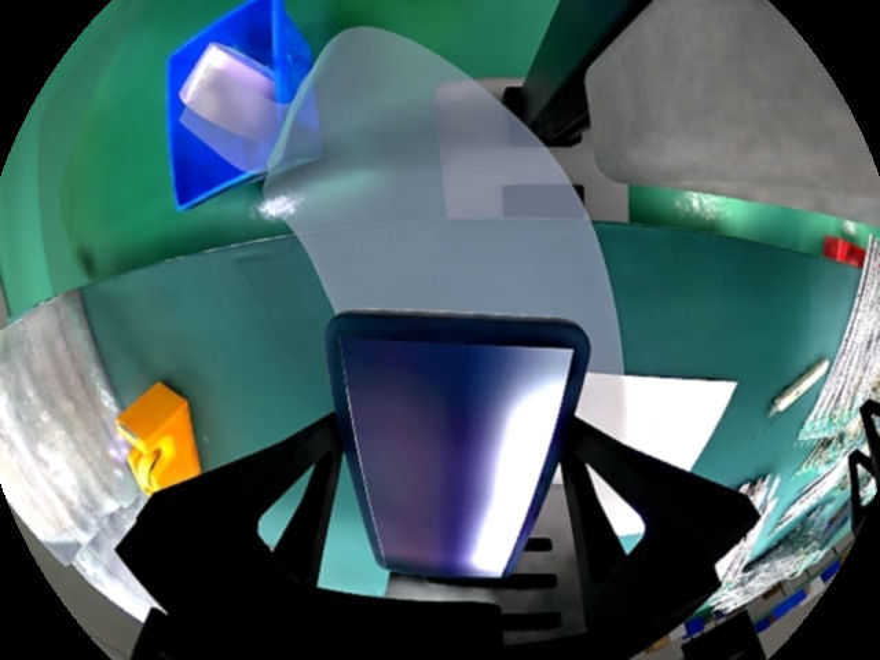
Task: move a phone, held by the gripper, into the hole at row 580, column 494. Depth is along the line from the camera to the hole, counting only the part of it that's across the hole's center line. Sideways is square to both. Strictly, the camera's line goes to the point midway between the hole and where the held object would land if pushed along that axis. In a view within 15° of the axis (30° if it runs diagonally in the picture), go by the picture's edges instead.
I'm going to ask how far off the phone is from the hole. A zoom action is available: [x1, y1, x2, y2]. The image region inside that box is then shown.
[110, 170, 590, 650]
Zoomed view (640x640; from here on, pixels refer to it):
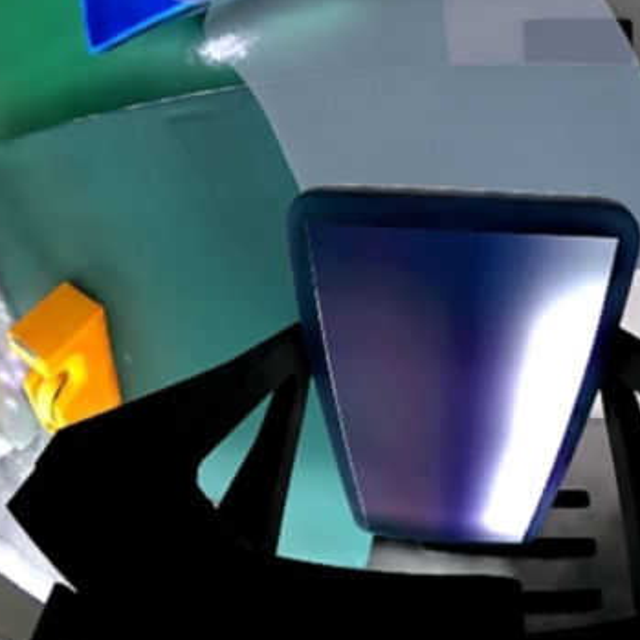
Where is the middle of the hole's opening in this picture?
(512, 546)
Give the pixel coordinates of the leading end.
(445, 536)
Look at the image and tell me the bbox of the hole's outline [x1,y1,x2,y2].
[422, 529, 596, 558]
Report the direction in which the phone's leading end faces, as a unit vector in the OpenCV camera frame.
[-0.01, 0.91, 0.40]
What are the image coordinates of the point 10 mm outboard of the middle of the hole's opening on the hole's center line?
(517, 539)
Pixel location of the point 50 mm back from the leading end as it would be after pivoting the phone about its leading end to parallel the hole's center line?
(459, 487)
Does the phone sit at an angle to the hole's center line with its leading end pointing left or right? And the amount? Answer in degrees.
Right, 4 degrees
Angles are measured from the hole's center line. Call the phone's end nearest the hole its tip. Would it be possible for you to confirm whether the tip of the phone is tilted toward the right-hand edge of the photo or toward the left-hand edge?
It is tilted toward the right-hand edge.
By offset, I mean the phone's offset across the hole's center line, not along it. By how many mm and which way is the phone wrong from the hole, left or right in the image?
31 mm left
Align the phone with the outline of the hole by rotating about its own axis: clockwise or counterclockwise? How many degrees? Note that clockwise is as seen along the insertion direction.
Clockwise, 1 degree
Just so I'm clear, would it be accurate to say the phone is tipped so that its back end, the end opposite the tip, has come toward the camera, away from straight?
Yes
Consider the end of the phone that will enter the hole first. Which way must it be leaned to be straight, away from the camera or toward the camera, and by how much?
Toward the camera, 3°
